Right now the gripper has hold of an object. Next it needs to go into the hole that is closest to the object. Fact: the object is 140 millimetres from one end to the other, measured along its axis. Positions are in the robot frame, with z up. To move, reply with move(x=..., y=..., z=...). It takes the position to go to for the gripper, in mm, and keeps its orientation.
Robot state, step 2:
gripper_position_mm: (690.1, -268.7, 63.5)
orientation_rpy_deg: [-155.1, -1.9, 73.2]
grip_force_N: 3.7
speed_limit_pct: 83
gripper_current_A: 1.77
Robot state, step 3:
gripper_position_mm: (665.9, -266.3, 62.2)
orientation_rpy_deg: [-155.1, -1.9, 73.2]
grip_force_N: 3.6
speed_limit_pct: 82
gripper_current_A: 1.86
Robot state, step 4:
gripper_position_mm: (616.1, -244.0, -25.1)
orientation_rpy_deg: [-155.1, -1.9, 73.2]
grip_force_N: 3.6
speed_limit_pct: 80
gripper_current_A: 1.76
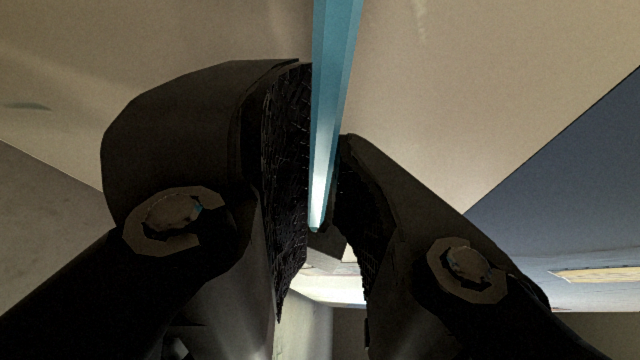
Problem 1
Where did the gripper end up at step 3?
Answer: (665.9, -266.3, 62.2)

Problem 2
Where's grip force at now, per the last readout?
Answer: 3.6 N
